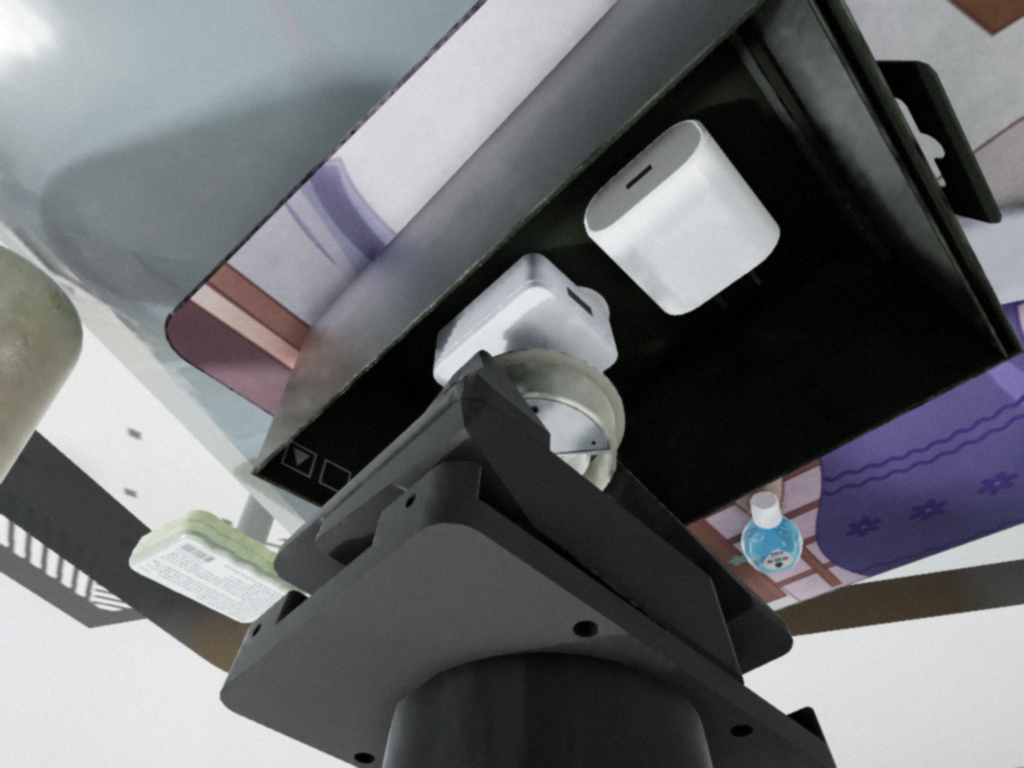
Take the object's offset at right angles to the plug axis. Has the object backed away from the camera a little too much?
Yes
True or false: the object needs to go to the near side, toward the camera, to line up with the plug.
True
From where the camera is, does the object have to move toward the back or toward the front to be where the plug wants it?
front
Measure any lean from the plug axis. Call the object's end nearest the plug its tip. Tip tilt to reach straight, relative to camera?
6° toward the camera.
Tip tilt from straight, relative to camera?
6° away from the camera.
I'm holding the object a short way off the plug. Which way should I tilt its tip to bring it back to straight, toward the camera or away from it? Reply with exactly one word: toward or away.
toward
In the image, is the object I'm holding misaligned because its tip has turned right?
Yes
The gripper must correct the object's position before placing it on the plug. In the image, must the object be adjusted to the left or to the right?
To the left
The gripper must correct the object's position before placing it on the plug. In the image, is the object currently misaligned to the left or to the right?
To the right
